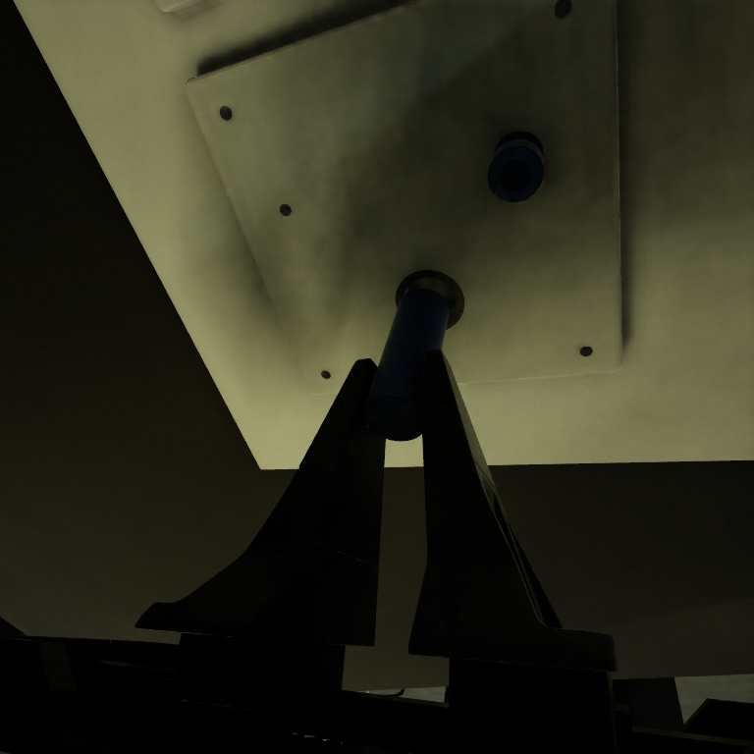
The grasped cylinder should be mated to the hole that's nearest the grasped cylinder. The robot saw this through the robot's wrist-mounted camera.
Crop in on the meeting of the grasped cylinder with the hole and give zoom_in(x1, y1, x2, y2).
zoom_in(290, 230, 540, 480)
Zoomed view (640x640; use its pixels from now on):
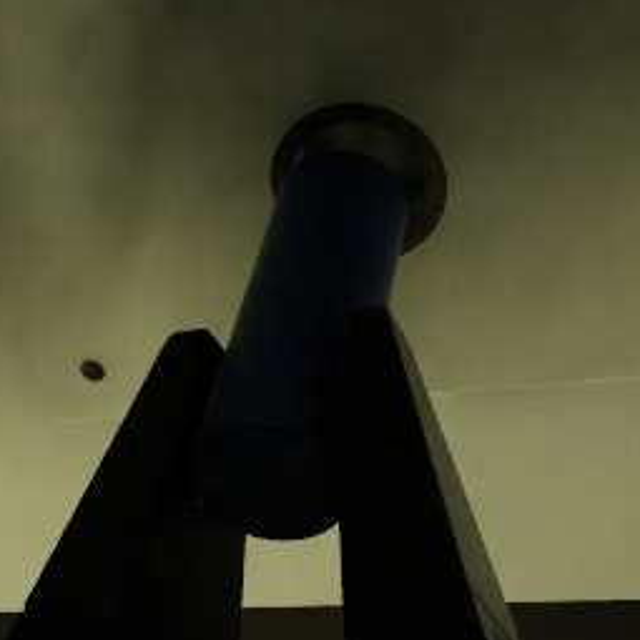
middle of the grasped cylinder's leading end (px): (343, 203)
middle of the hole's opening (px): (357, 186)
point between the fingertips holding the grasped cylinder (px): (280, 341)
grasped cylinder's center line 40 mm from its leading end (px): (284, 424)
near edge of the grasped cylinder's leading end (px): (361, 151)
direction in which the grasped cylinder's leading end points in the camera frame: [0.22, -0.66, 0.72]
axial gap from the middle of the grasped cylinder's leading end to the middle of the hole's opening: 2 mm
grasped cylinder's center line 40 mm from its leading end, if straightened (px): (275, 391)
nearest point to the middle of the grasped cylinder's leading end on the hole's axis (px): (354, 195)
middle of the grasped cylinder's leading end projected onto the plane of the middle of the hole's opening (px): (346, 194)
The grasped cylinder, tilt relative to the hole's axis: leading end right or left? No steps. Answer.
left
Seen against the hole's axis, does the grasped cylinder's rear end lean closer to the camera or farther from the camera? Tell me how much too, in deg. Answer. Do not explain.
farther, 5.5°
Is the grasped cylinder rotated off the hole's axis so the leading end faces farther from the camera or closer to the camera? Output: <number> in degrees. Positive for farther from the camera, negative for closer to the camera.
-5.5
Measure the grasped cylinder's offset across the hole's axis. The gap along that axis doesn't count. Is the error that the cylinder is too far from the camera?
Yes
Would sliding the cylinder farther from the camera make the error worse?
Yes
